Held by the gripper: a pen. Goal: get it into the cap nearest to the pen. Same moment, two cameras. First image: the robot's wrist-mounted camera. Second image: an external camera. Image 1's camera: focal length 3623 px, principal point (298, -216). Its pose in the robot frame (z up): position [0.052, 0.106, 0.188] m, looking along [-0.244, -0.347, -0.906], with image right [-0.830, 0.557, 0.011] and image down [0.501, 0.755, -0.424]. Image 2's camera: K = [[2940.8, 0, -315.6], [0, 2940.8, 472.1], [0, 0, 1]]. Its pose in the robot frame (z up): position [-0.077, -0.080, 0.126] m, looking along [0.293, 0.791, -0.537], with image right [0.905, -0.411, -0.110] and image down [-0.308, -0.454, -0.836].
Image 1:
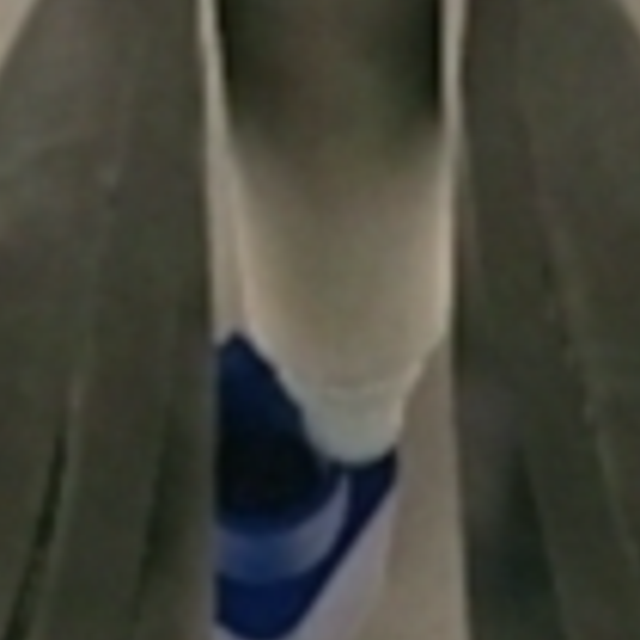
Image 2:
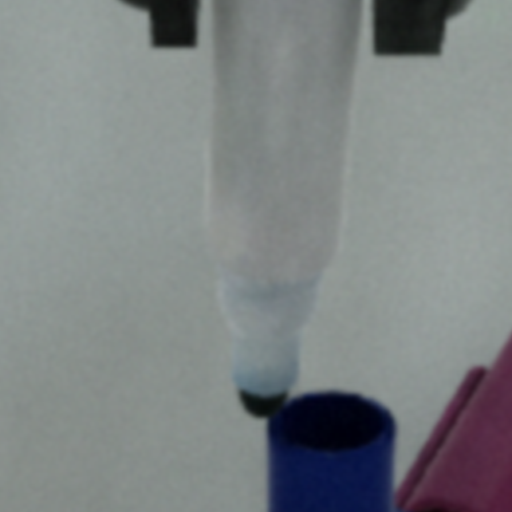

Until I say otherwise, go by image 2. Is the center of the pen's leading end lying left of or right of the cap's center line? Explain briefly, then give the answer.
Bottom at (262, 412), cap at (331, 422)
Gap along the axis ≈ 0.7 mm
Pushed straight in, it lands at (262, 420)
Its miss has a component of 68.7 px left
Scale that way ≈ 14.42 px/mm
Offset = 68.7 / 14.42 = 4.8 mm
Answer: Left
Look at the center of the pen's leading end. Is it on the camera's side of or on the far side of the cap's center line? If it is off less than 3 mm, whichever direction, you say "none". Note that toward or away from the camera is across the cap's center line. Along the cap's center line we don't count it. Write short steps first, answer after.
Image 2: bottom at (262, 412), cap at (331, 422)
Image 1: bottom at (355, 446), cap at (259, 443)
Let g be the gap along the axis, d the offset away from image 2's camera, and s the offset to the right in image 2
s ≈ -4.8 mm
In image 2 it looks 0.7 mm out along the axis: 0.85 g + 0.53 d + 0.01 s = 0.7
In image 1 it looks -0.1 mm out along the axis: 0.26 g - 0.97 d + 0.01 s = -0.1
Solving: g = 0.7 mm, d = 0.2 mm
Answer: none
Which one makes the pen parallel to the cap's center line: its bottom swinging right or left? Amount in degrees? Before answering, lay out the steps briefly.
Bottom at (262, 412)
30 mm back along its center line: (283, 65)
If it were straight, that would be at (260, 24)
The difference has a component of 24.2 px right
At about 15.77 px/mm, that's 24.2 / 15.77 = 1.5 mm
Its upper end leans asin(1.5 / 30) = 3° that way, so its bottom points left
Answer: Right, 3 degrees
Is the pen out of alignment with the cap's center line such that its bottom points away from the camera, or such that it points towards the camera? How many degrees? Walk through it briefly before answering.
If it were straight, the pen would be seen about 58° from end-on
It's seen about 48° from end-on
Its upper end leans 58 - 48 = 10° towards the camera, so its bottom points away from the camera
Answer: Away, 10 degrees
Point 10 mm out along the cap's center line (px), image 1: (259, 387)
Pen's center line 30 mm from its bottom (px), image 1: (337, 142)
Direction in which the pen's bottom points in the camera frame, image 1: [0.04, 0.57, 0.82]
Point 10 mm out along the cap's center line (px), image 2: (332, 299)
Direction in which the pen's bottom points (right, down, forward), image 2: [0.09, 0.73, 0.68]
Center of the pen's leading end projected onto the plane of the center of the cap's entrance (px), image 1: (355, 450)
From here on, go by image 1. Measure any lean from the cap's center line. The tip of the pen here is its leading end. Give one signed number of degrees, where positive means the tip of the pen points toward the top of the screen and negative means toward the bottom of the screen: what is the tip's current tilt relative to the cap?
-10
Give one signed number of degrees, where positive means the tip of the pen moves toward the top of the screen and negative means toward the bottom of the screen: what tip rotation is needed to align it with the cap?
10
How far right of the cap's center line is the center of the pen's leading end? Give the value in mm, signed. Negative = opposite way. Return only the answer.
4.8
